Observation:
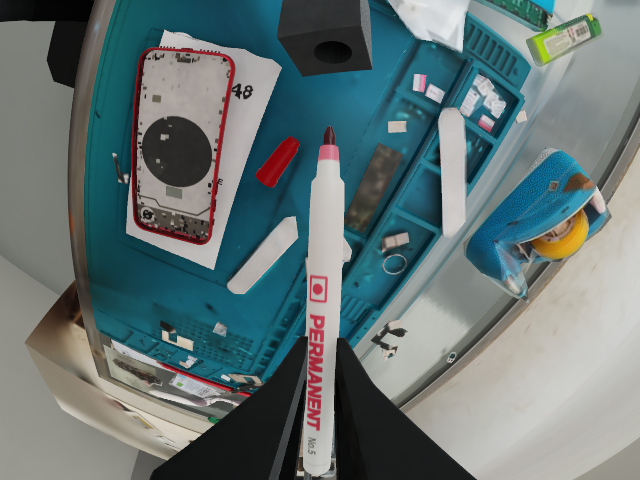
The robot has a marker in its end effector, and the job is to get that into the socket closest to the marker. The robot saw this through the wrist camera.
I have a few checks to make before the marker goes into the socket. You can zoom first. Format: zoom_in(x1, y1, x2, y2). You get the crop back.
zoom_in(230, 0, 470, 240)
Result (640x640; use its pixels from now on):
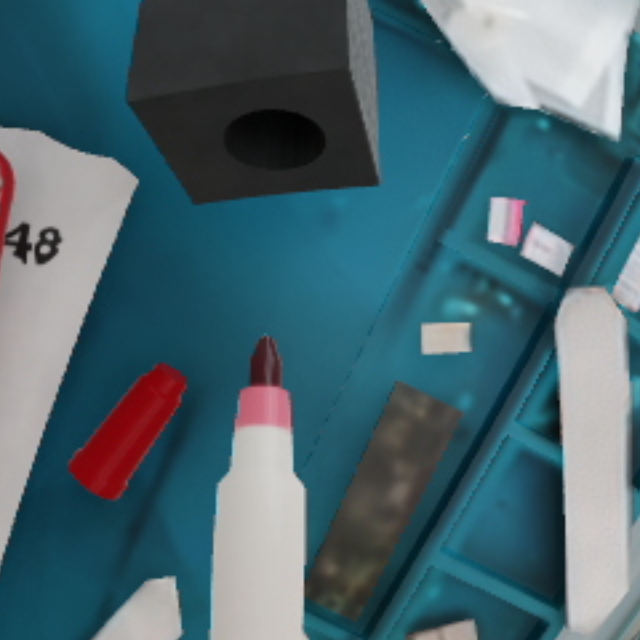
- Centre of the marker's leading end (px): [265, 335]
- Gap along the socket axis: 35 mm
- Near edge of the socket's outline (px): [275, 109]

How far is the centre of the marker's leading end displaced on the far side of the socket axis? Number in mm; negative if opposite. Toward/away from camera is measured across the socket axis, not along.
0
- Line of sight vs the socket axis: 51°
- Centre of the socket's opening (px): [274, 141]

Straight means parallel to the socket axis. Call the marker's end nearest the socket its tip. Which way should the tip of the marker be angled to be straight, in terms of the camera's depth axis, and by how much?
Away from the camera, 4°

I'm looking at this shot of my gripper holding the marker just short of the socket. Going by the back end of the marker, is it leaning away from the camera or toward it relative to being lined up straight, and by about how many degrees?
Away from the camera, 4°
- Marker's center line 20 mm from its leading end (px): [261, 475]
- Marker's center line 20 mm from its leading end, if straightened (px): [260, 472]
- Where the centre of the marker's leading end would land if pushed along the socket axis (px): [273, 140]

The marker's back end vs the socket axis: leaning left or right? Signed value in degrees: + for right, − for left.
0
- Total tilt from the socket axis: 4°
